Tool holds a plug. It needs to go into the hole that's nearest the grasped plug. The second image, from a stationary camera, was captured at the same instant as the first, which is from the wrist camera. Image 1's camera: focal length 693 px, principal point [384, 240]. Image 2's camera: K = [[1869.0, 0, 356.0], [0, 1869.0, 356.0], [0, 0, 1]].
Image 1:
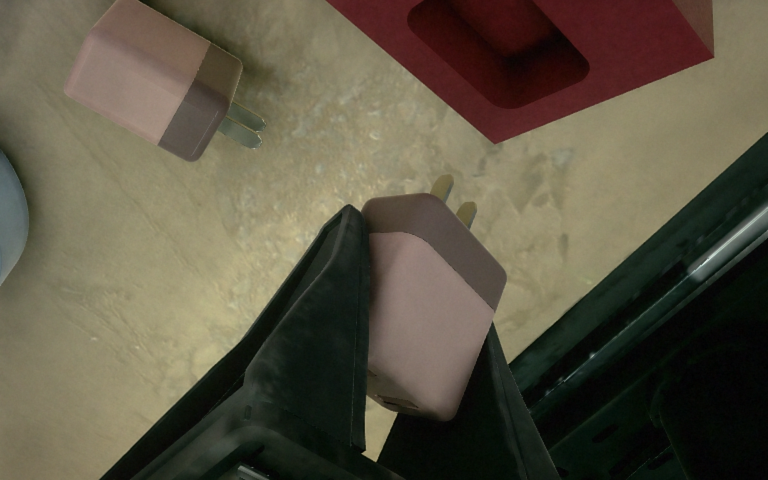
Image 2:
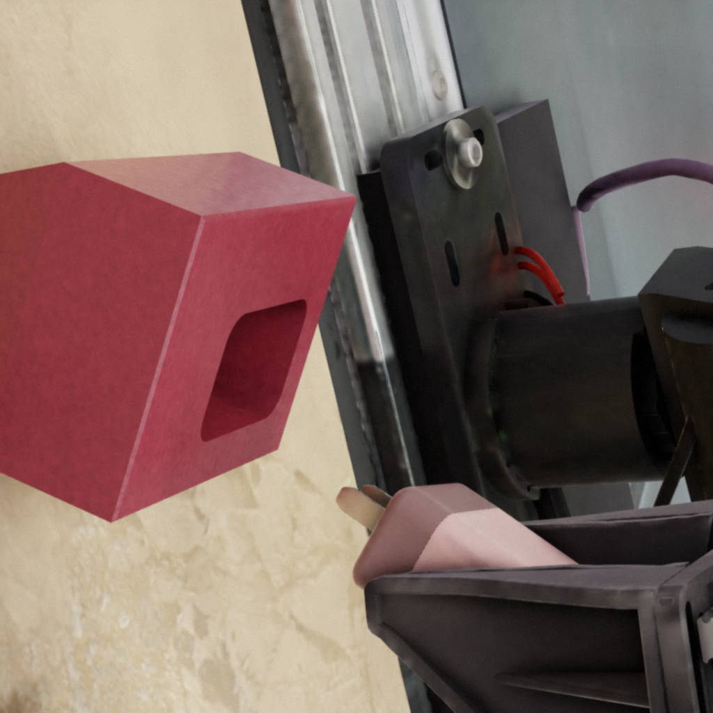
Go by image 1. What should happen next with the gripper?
Swing the plug's tail end 11° right, pivoting on its leading end. Roll it 7° counterclockwise, as seen from its tail end. Shift the plug 4 mm right and 32 mm toward the camera. Then guide it straight in.
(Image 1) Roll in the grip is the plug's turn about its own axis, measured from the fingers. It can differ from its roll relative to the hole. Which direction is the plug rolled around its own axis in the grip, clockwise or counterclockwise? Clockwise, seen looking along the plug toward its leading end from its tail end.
Clockwise
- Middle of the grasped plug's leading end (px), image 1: [459, 189]
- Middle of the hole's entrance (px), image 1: [498, 45]
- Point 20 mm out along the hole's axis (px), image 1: [489, 104]
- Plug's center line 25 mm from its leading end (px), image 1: [428, 262]
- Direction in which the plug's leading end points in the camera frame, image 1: [0.38, -0.82, 0.42]
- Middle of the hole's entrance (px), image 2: [255, 368]
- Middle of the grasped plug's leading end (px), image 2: [350, 492]
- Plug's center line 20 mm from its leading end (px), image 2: [415, 536]
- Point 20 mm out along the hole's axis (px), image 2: [331, 399]
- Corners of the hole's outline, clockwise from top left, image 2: [234, 316], [312, 296], [275, 414], [194, 446]
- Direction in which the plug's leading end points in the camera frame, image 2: [-0.78, -0.51, 0.37]
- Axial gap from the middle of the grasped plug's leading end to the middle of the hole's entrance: 26 mm
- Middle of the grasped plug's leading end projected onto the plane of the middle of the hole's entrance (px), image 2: [258, 452]
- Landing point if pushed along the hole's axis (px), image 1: [471, 118]
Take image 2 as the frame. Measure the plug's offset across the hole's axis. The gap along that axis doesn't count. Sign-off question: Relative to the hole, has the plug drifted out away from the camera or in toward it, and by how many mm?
Out away from the camera, 26 mm
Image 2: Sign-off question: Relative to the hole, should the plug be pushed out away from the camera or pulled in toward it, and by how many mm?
In toward the camera, 26 mm
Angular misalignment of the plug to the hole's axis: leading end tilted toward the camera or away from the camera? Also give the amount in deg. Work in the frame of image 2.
Away, 5°
